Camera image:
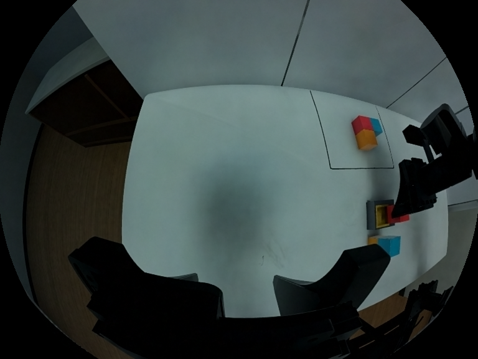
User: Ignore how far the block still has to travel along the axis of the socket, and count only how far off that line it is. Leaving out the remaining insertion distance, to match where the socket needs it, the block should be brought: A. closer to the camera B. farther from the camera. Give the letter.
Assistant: A
